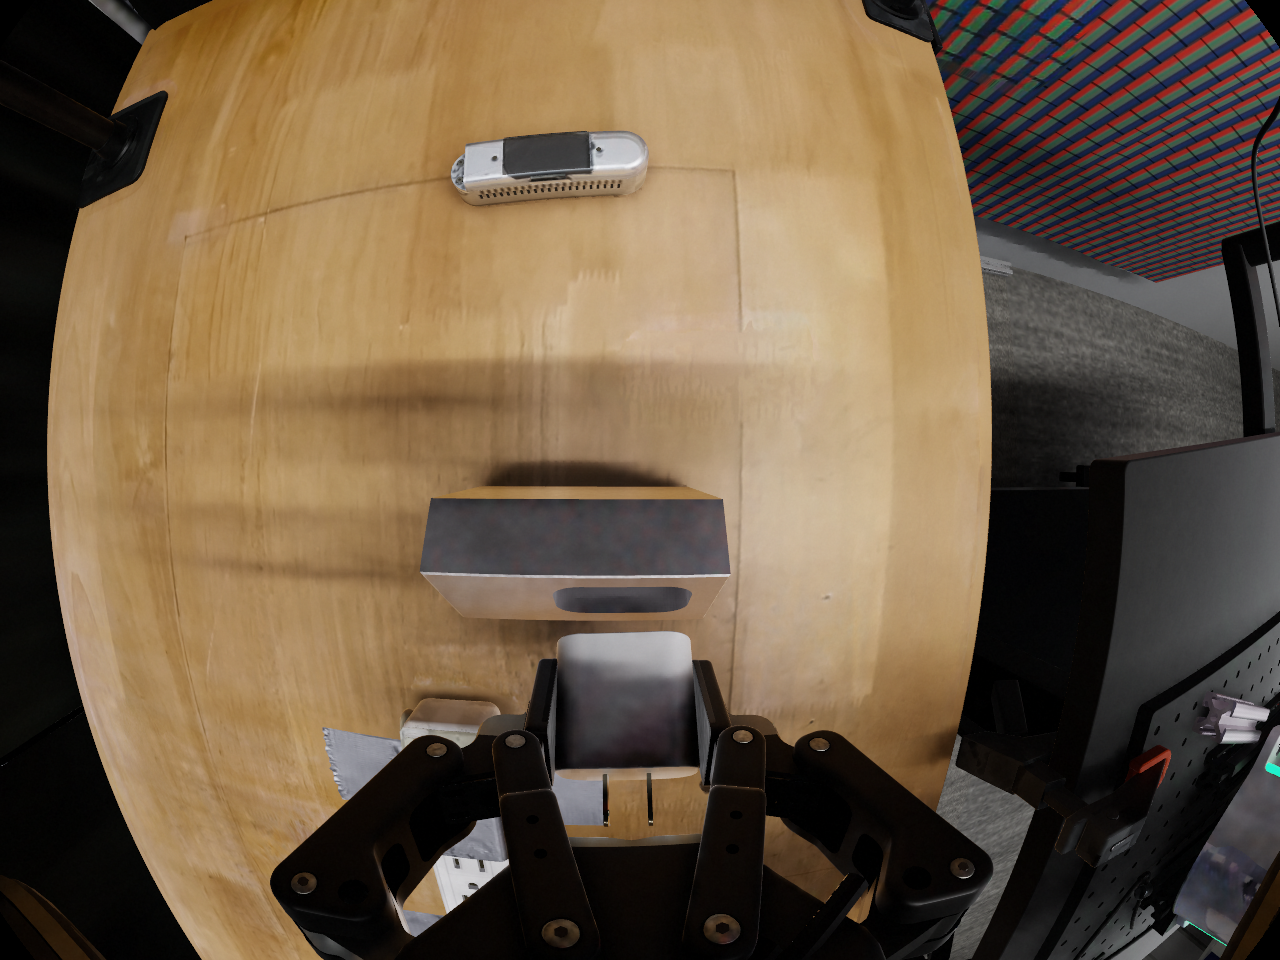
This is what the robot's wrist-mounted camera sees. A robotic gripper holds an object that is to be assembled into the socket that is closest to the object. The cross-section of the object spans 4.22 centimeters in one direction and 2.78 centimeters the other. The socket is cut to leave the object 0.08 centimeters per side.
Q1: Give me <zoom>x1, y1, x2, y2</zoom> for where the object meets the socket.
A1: <zoom>490, 580, 820, 910</zoom>
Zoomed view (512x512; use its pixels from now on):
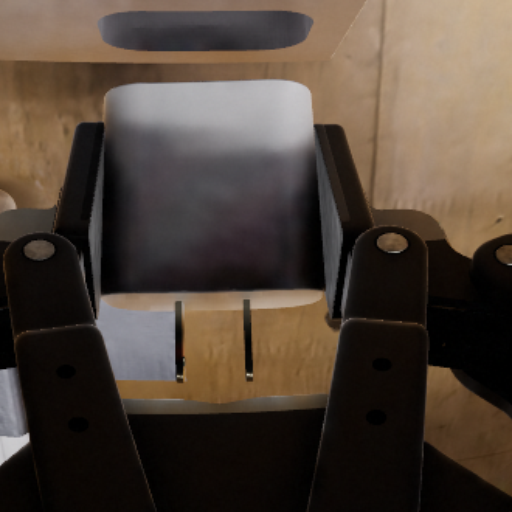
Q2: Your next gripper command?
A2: Tilt the object's tail end 9.8° farther from the camera, pivoting on its leading end. Roll it 3.4° clockwise, as seen from its tail end. Move the object 6.5 mm closer to the camera. Then guide it straight in.
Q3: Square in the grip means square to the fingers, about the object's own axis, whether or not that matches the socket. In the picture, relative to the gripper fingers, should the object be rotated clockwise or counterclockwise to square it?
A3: It should be rotated clockwise.
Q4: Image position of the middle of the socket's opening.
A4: (205, 32)
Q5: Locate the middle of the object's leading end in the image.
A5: (208, 105)
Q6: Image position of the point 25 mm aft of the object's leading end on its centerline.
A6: (210, 220)
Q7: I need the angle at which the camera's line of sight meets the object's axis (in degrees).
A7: 68.8
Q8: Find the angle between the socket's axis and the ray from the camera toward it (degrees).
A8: 73.6
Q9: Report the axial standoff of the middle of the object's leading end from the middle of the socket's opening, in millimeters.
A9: 14.2
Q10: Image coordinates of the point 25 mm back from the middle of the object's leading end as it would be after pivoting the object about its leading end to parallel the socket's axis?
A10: (210, 223)
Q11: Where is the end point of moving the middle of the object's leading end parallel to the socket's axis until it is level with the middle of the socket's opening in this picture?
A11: (207, 41)
